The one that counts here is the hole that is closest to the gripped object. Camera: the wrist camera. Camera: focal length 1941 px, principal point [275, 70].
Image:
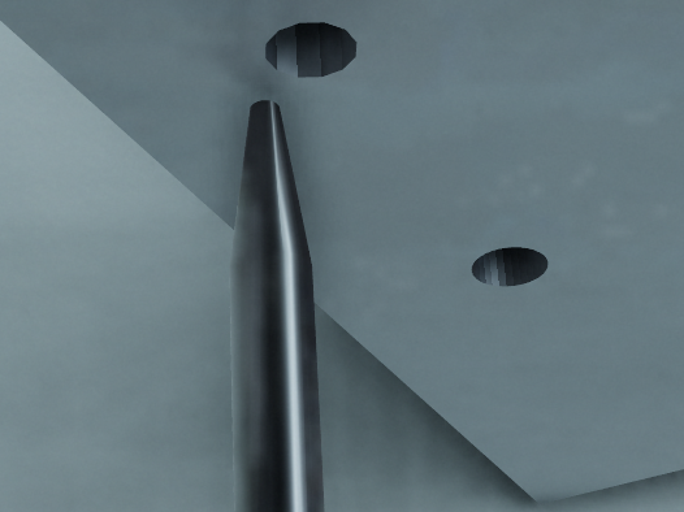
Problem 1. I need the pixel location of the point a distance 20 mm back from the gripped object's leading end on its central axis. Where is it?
[275, 414]

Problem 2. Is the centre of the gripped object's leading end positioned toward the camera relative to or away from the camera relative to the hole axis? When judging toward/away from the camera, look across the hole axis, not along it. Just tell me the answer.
Away

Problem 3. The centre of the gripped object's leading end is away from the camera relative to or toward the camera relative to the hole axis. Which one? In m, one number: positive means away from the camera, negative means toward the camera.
0.0038

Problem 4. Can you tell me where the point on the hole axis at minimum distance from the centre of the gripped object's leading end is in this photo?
[311, 69]

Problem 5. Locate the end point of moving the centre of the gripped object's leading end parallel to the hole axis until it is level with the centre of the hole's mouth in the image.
[264, 90]

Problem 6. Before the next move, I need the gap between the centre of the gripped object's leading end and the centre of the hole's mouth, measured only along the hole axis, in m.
0.0014 m

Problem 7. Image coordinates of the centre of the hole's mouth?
[311, 50]

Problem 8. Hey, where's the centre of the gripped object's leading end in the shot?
[264, 108]

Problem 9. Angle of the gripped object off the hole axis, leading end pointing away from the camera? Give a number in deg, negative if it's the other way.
0

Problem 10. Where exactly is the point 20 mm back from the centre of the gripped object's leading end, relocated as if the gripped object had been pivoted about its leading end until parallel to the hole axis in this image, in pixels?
[274, 414]
